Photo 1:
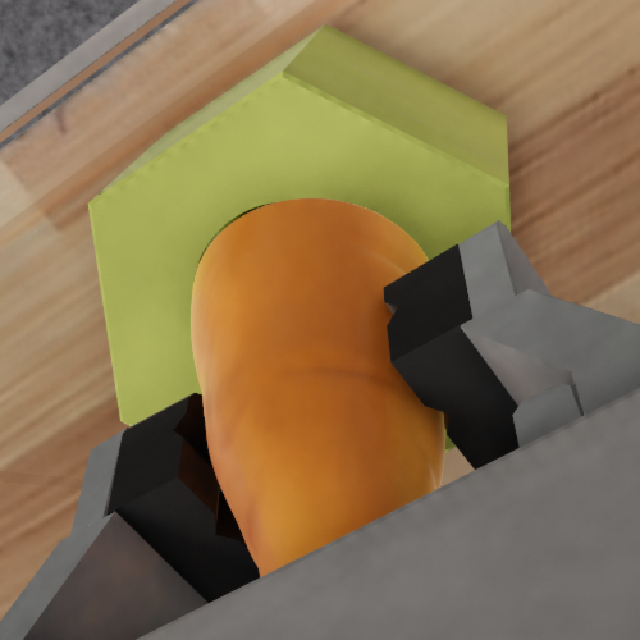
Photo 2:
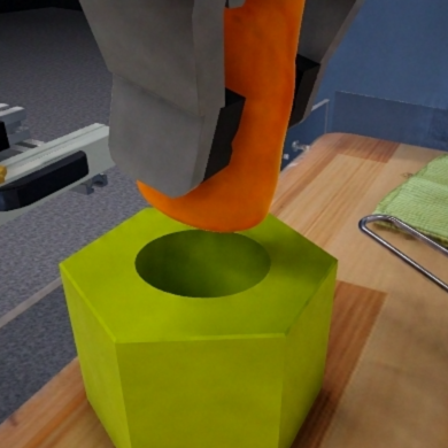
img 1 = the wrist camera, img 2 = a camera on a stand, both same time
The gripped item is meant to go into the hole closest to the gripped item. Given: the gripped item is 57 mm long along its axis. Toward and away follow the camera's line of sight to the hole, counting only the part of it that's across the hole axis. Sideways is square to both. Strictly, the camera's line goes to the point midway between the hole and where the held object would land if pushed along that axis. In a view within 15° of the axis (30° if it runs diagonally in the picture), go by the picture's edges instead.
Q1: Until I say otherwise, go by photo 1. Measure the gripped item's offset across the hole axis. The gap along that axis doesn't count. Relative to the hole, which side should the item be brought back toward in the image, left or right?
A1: Left
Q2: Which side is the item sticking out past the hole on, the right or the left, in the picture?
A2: right
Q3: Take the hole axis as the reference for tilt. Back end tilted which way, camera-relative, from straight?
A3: Away from the camera.
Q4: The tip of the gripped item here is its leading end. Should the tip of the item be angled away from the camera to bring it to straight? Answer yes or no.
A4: yes
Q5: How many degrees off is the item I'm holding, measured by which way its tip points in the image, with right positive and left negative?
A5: -12°
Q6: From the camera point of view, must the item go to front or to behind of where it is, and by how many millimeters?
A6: To behind, 7.4 mm
